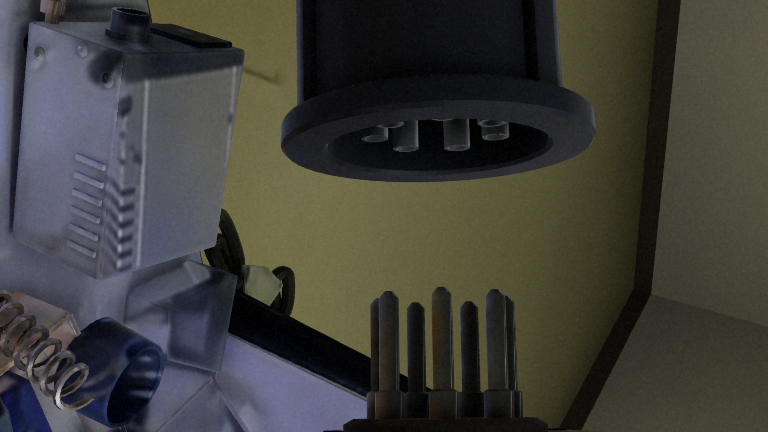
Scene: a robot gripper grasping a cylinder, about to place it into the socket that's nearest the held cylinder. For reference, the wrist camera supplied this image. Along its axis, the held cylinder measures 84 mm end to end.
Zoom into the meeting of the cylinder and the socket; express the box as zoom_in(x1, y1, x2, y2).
zoom_in(210, 22, 620, 432)
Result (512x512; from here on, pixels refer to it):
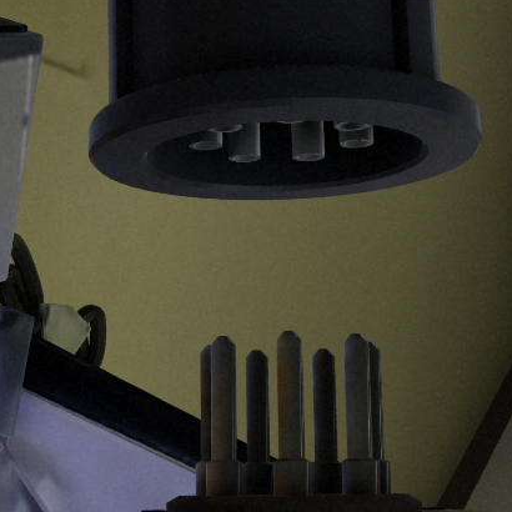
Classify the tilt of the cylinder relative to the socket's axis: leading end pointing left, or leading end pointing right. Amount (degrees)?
1 degree right
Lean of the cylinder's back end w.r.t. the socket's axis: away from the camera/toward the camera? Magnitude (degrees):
2 degrees toward
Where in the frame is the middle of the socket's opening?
(283, 159)
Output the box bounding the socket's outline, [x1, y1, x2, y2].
[147, 122, 423, 189]
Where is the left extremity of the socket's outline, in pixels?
(146, 164)
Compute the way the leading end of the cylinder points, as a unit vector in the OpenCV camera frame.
[-0.01, -0.98, 0.20]
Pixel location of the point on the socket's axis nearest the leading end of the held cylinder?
(289, 341)
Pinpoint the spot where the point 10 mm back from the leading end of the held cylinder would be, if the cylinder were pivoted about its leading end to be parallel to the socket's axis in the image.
(293, 477)
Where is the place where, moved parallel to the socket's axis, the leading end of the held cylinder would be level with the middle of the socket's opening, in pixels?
(283, 159)
